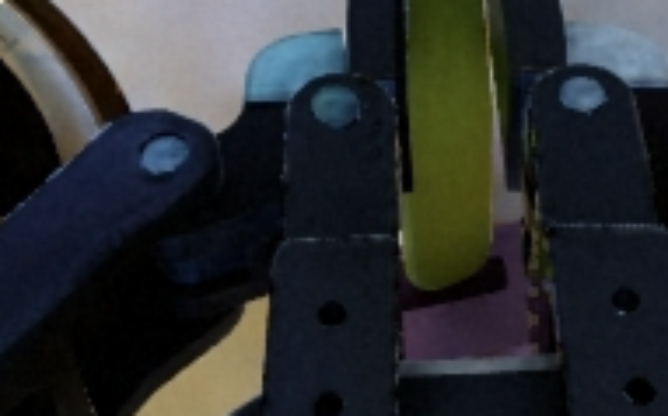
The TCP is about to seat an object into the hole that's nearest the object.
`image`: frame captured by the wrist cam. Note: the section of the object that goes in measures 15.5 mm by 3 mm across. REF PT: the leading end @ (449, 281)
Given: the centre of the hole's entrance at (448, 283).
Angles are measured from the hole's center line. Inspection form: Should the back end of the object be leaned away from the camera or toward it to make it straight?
The back end should be leaned 18° toward the camera.

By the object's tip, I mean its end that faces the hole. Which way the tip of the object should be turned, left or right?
It should be turned to the right.

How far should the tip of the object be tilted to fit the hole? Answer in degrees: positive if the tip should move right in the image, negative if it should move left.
+8°

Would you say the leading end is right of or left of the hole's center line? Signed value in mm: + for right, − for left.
0

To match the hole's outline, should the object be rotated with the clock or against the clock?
with

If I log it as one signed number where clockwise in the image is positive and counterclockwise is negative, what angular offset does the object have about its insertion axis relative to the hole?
-20°
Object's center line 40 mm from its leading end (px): (442, 57)
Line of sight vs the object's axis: 51 degrees
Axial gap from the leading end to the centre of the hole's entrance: 1 mm
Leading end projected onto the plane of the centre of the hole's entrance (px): (449, 284)
